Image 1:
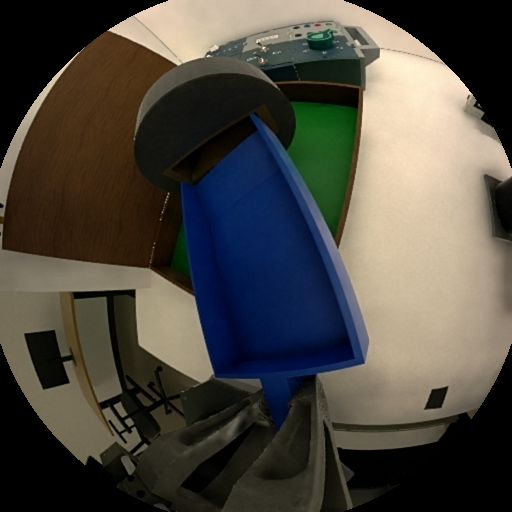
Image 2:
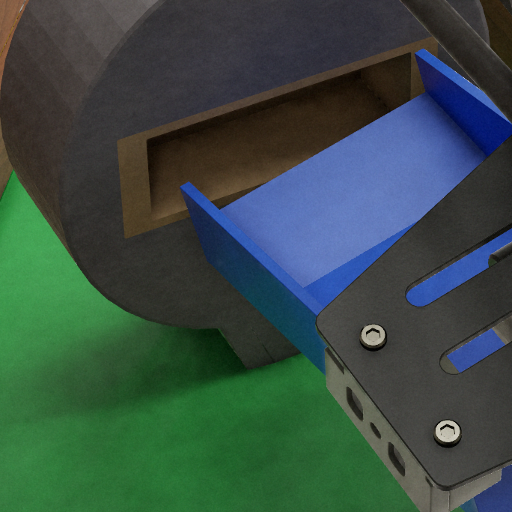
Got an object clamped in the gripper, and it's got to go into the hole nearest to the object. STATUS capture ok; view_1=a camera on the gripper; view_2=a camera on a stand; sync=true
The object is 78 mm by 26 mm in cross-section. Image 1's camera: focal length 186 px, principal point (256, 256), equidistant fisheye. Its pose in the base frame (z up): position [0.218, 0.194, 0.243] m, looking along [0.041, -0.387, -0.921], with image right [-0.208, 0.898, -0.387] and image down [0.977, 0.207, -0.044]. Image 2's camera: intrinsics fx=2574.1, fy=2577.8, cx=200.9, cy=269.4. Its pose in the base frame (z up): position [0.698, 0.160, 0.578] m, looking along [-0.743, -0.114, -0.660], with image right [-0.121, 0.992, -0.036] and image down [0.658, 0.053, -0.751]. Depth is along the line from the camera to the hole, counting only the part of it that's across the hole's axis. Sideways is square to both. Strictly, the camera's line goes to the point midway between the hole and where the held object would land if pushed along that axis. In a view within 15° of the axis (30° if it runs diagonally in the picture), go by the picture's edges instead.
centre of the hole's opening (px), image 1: (218, 149)
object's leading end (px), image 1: (224, 157)
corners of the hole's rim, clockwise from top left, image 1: (170, 169), (255, 111), (269, 134), (192, 180)
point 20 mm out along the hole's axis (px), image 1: (224, 166)
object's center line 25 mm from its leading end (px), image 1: (230, 179)
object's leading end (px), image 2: (315, 154)
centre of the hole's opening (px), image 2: (282, 136)
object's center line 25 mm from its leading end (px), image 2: (361, 192)
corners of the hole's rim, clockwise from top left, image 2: (146, 139), (411, 51), (409, 133), (151, 221)
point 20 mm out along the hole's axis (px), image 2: (315, 177)
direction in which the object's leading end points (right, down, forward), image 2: [-0.45, -0.44, 0.77]
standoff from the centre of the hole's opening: 13.8 mm
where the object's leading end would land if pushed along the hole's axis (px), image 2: (291, 126)
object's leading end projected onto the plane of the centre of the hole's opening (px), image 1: (220, 145)
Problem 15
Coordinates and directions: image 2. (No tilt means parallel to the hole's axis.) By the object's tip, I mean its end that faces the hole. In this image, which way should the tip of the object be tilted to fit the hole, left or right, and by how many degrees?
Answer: Right, 6.2 degrees
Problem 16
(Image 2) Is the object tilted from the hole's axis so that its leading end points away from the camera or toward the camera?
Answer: away
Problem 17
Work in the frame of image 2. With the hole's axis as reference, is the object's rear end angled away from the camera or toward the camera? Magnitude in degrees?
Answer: toward, 7.3°
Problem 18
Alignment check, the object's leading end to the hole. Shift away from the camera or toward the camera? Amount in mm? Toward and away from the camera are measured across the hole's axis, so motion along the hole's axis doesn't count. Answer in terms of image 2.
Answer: away, 0.6 mm
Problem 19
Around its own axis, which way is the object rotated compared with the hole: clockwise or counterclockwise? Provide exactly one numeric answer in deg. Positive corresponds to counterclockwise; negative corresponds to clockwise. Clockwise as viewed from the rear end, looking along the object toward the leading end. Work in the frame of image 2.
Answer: 11.3
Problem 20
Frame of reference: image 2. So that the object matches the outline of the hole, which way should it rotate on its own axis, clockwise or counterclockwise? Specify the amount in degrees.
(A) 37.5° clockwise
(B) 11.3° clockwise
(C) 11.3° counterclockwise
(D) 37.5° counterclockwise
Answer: B
